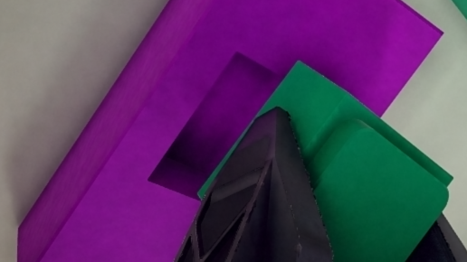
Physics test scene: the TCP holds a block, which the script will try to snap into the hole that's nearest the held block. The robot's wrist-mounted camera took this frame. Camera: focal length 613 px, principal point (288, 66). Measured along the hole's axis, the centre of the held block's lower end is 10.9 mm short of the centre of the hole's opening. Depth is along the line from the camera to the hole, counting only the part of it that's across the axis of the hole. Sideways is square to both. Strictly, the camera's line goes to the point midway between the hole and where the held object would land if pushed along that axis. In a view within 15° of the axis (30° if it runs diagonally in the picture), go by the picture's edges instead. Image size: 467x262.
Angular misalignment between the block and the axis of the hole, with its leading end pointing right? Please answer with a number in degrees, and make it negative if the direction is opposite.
-6
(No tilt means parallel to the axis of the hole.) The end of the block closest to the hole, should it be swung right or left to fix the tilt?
It should be swung right.
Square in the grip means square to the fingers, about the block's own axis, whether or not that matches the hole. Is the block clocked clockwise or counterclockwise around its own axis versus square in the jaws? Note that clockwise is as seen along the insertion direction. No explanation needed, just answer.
Clockwise
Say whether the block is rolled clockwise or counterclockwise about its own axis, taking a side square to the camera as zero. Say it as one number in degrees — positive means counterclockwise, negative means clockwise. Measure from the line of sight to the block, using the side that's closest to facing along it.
8
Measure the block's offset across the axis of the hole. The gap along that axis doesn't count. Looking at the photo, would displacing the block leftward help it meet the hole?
Yes
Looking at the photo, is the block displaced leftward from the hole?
No
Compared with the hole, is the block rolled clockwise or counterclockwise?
Clockwise
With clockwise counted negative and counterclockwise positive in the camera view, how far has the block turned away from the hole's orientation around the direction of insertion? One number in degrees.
-6°
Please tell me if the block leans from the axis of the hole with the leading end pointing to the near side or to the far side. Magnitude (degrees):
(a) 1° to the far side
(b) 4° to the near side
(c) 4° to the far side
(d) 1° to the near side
c
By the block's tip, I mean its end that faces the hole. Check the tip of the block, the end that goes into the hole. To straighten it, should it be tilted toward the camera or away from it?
Toward the camera
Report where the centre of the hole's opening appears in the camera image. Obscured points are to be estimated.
(253, 146)
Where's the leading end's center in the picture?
(303, 163)
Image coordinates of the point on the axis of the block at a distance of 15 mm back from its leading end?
(340, 200)
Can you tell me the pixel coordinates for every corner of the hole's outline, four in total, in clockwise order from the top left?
(236, 50), (350, 115), (267, 227), (146, 180)
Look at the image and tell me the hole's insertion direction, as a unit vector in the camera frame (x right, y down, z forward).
[-0.36, -0.40, 0.84]
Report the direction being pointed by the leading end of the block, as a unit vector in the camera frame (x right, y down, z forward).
[-0.41, -0.29, 0.86]
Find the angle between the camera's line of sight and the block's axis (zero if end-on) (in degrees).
37°
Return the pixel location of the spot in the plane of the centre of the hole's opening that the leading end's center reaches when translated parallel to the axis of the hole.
(284, 136)
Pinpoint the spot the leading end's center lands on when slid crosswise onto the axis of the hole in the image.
(270, 175)
